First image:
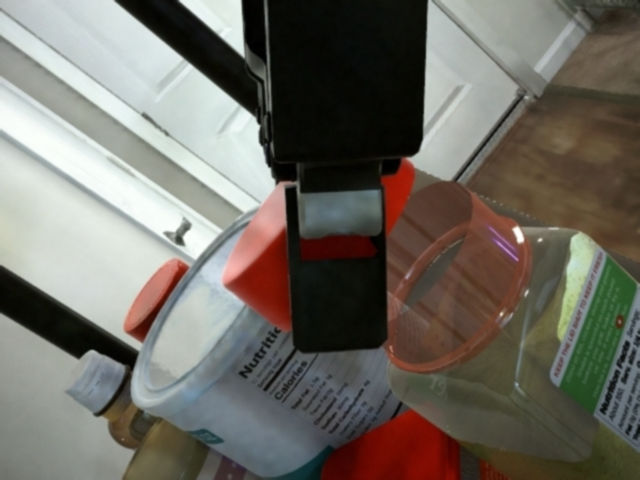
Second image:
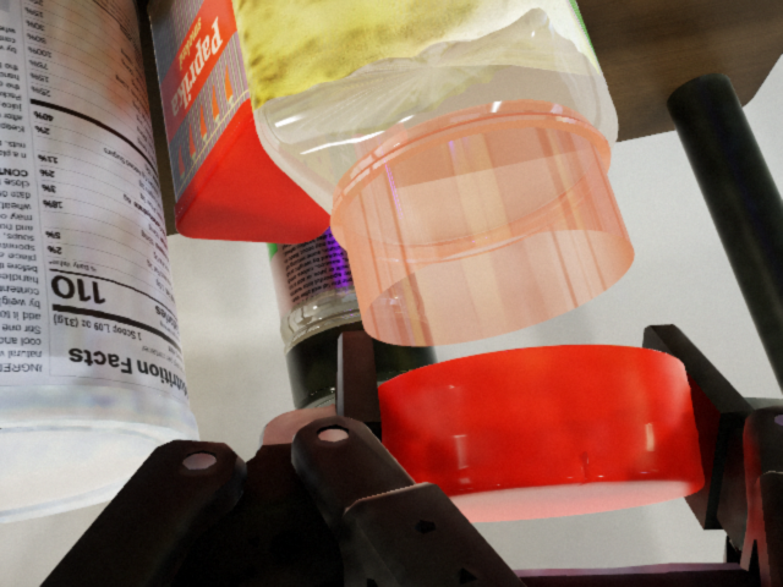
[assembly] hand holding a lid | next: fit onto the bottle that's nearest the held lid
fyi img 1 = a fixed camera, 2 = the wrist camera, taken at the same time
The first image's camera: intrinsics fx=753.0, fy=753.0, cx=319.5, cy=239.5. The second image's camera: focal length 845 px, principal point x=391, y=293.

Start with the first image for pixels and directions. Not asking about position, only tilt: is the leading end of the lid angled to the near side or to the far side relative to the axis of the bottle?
Near side

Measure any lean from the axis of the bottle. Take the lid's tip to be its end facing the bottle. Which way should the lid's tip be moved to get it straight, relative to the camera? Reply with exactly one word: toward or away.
away

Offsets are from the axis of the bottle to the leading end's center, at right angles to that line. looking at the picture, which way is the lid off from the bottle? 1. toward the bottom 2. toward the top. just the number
1
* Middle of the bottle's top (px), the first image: x=448, y=289
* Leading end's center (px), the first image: x=344, y=245
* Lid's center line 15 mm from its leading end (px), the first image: x=299, y=210
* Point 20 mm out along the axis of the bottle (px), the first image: x=399, y=248
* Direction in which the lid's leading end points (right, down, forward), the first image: [0.77, 0.59, 0.22]
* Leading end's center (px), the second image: x=523, y=389
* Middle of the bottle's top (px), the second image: x=471, y=203
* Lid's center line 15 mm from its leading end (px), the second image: x=533, y=475
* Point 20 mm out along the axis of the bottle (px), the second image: x=500, y=304
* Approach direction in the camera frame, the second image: [-0.22, -0.91, 0.36]
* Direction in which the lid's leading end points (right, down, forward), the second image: [-0.07, -0.94, 0.35]
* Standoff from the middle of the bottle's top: 33.7 mm
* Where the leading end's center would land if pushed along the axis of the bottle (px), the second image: x=475, y=222
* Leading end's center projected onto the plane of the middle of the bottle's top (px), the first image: x=431, y=314

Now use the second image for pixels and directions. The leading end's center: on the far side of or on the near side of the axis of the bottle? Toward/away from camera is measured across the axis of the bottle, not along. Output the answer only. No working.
Far side

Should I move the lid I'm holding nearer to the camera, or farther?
I should move it nearer.
